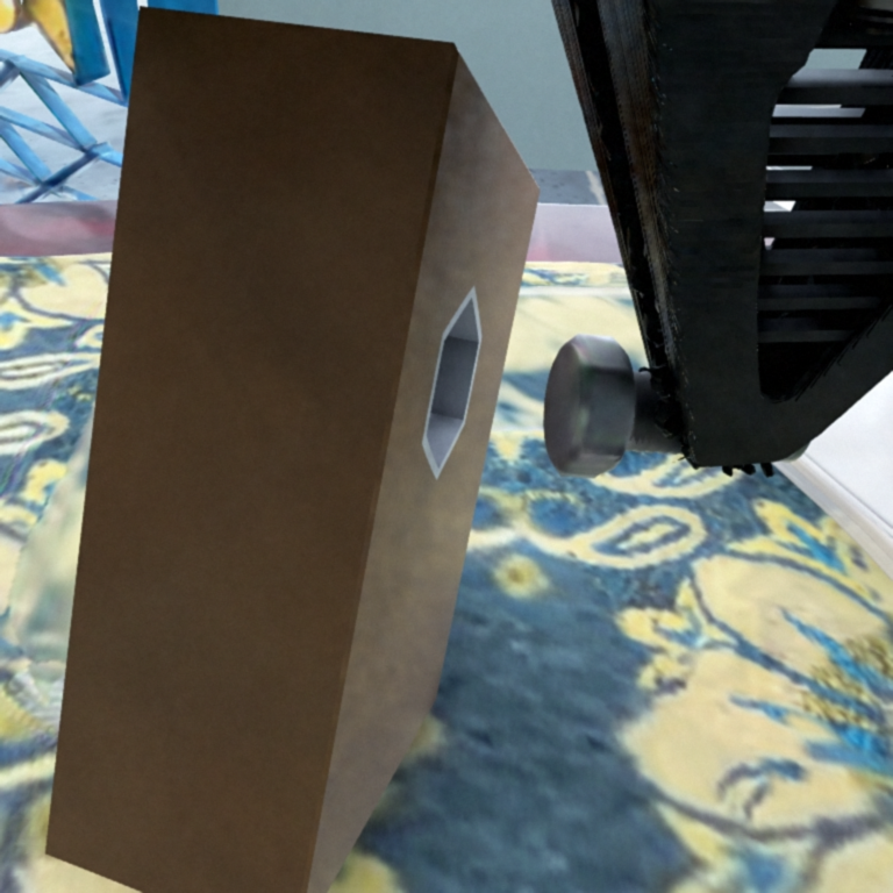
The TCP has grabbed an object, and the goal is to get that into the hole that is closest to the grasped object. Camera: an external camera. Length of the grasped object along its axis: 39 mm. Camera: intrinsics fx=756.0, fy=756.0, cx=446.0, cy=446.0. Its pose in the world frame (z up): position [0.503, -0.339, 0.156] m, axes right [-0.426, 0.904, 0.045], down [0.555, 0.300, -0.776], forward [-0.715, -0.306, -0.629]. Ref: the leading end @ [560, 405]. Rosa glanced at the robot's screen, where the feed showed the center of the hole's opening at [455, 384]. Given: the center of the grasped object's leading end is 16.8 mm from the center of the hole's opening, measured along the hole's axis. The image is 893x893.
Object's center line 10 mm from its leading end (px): [623, 410]
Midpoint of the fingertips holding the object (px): [716, 434]
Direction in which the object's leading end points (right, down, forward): [-0.99, -0.07, -0.15]
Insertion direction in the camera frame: [-0.95, -0.22, 0.21]
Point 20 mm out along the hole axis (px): [581, 411]
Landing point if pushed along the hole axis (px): [453, 382]
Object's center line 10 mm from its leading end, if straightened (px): [627, 419]
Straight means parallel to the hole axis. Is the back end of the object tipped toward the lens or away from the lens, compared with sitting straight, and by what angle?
Away from the lens, 22°
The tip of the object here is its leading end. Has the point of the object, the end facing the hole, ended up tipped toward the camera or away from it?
Toward the camera
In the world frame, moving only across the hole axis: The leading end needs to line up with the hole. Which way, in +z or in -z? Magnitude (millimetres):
-z, 1 mm
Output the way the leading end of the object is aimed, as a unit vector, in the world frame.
[0.49, -0.86, 0.11]
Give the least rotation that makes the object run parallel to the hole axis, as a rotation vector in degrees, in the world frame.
[6, 1, -22]
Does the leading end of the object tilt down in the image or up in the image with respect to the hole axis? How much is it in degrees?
Down, 7 degrees
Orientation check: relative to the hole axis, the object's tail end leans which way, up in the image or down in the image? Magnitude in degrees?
Up, 7 degrees
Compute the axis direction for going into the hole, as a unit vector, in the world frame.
[0.13, -0.99, 0.00]
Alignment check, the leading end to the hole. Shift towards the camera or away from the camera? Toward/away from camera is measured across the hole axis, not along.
Away
